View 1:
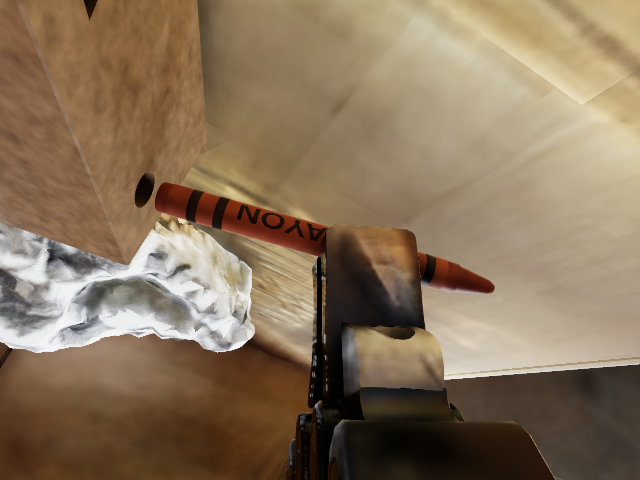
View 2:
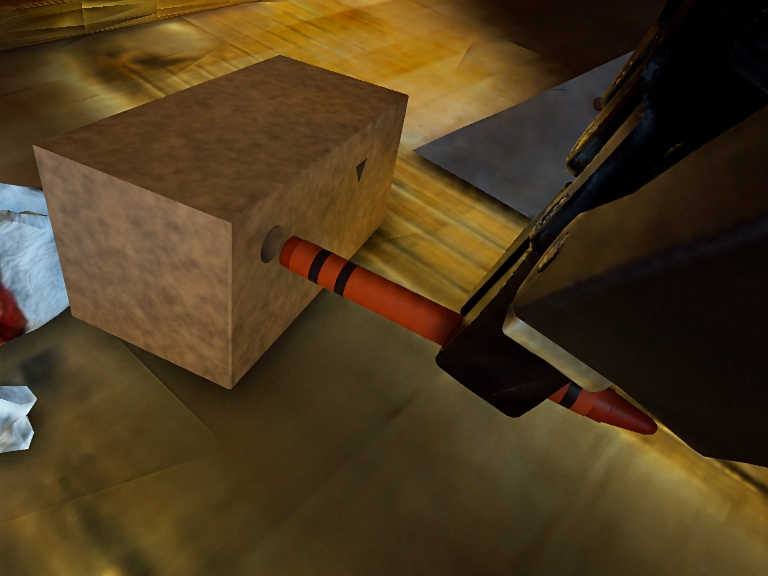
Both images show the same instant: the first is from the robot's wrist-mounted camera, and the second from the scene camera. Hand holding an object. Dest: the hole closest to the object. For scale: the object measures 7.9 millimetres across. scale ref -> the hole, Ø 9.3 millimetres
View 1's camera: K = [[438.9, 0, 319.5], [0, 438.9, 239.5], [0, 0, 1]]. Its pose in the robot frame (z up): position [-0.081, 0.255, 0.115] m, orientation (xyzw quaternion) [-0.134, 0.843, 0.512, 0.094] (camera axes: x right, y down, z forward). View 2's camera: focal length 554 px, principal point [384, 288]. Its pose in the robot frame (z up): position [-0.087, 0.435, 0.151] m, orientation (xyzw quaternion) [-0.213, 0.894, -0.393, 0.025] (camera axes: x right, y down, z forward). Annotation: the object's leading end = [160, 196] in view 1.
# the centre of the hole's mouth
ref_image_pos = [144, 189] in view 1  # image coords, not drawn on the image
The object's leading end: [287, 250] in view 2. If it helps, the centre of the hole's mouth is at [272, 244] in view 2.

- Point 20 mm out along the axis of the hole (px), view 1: [221, 215]
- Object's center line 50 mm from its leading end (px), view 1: [356, 250]
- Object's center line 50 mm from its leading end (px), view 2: [489, 349]
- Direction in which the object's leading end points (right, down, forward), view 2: [-0.89, -0.43, 0.18]
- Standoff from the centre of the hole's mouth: 4.1 mm
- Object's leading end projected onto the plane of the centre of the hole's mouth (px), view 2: [271, 243]
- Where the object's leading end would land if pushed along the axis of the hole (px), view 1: [144, 190]
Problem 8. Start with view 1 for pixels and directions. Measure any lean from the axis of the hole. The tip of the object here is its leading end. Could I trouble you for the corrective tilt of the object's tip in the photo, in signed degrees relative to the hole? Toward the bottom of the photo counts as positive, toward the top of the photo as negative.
-3°
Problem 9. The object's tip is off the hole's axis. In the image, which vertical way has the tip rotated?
Down
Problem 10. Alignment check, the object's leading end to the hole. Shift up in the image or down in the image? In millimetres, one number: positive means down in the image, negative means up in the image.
-0.3
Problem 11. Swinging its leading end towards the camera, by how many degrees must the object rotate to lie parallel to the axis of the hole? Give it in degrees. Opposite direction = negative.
-3
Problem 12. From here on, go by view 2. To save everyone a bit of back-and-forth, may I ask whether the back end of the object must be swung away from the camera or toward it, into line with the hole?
Toward
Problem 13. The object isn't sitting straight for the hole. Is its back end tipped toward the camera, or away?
Away
